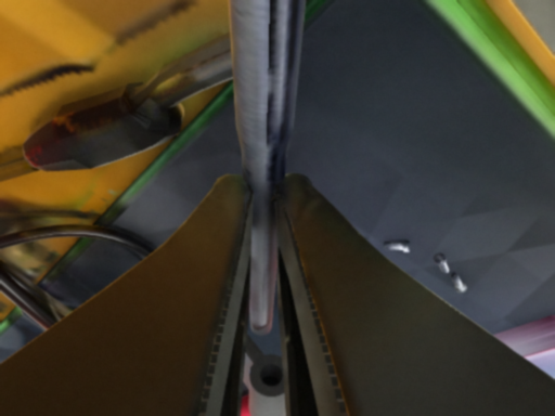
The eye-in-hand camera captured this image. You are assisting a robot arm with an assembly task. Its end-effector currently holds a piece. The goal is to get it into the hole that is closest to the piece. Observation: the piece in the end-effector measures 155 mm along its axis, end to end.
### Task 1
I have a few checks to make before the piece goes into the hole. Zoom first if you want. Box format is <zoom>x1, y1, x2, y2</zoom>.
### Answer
<zoom>190, 246, 360, 416</zoom>
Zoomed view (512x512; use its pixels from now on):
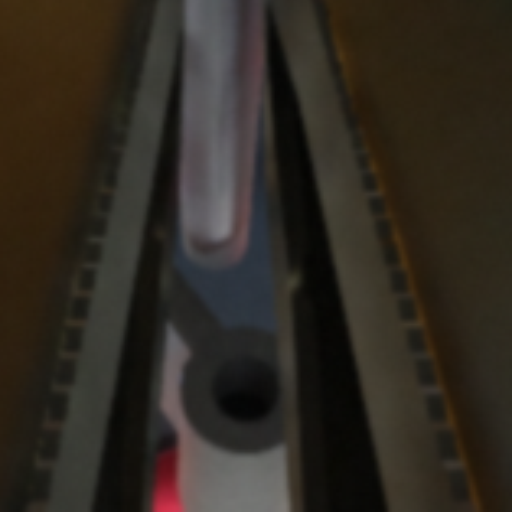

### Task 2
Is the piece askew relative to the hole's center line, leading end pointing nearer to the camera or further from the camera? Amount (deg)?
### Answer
12° further

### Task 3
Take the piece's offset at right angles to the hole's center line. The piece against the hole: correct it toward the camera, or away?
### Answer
toward the camera

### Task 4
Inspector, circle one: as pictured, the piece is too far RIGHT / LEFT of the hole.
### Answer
Left

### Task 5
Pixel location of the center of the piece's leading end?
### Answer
[214, 238]

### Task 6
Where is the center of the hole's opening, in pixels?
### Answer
[245, 388]

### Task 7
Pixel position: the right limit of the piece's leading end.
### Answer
[247, 240]

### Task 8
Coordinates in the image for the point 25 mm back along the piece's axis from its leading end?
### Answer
[216, 165]

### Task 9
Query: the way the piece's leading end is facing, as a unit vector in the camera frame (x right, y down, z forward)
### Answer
[-0.03, 0.48, 0.87]

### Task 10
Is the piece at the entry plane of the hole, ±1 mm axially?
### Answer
no

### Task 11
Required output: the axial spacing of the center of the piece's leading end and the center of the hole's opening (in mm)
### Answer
21.4

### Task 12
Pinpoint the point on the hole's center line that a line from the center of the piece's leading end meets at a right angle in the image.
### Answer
[253, 306]

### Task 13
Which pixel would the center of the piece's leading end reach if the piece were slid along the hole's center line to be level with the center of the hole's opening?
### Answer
[210, 324]
